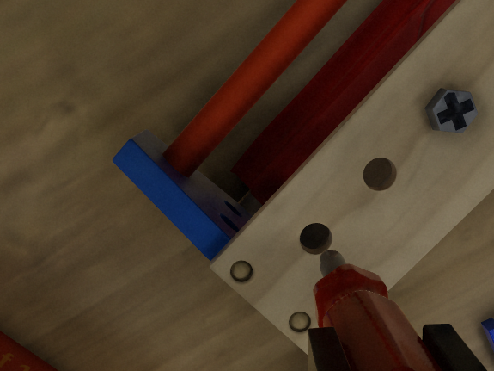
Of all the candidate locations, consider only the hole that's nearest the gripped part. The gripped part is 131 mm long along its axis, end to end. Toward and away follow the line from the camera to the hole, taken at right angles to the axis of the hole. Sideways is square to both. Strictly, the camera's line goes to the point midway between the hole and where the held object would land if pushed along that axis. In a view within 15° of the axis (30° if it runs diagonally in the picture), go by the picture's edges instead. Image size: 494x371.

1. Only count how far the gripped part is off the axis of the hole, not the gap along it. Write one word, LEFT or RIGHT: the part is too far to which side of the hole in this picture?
RIGHT
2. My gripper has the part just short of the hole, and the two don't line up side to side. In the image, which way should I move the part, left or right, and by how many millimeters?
Left, 1.6 mm
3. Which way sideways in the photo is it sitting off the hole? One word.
right
